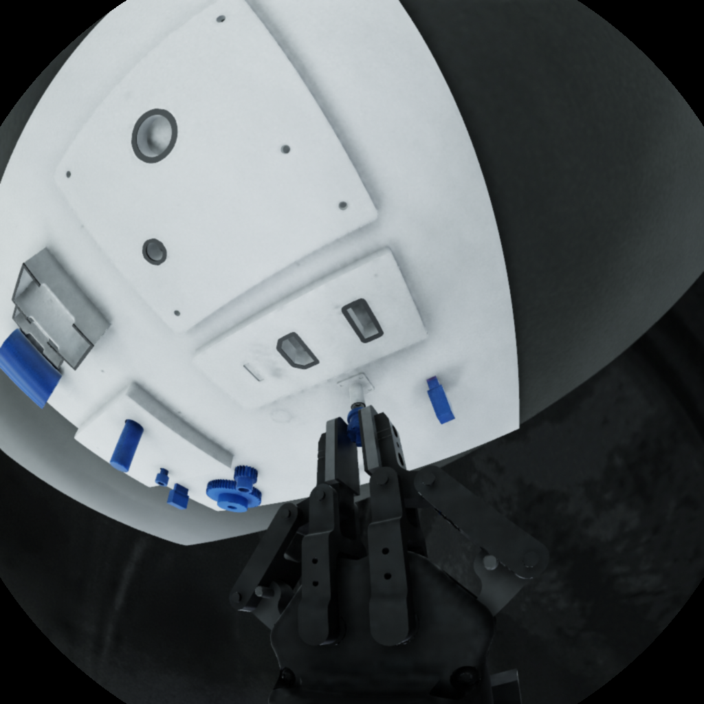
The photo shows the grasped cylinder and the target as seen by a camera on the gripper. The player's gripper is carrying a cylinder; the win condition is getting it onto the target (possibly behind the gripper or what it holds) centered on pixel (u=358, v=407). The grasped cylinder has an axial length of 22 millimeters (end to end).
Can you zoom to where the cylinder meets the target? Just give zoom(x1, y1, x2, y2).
zoom(310, 370, 410, 470)
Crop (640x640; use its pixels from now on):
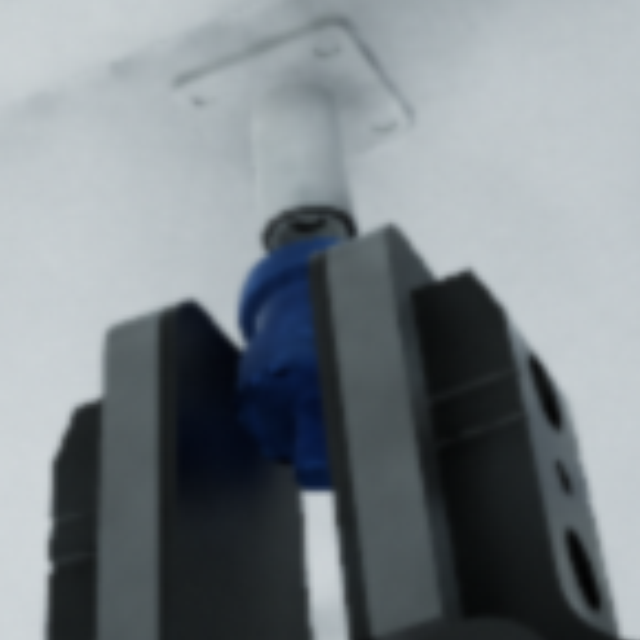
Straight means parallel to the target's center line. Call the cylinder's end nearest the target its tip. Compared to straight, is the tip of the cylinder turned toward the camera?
No
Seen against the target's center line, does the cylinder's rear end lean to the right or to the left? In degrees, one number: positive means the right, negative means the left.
-5
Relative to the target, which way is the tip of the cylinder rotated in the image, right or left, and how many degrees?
Right, 5 degrees
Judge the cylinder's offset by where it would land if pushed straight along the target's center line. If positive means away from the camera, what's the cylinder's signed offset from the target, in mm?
+3.0 mm
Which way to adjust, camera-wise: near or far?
Near.
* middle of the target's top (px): [309, 239]
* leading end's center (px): [321, 296]
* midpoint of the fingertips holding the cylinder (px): [306, 401]
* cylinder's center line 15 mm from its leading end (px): [319, 415]
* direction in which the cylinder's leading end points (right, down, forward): [0.03, -0.47, 0.88]
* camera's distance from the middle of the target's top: 16.2 cm
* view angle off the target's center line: 52°
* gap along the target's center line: 4.2 mm
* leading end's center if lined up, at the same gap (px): [314, 277]
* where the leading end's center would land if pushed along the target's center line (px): [316, 259]
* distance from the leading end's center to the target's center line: 3.1 mm
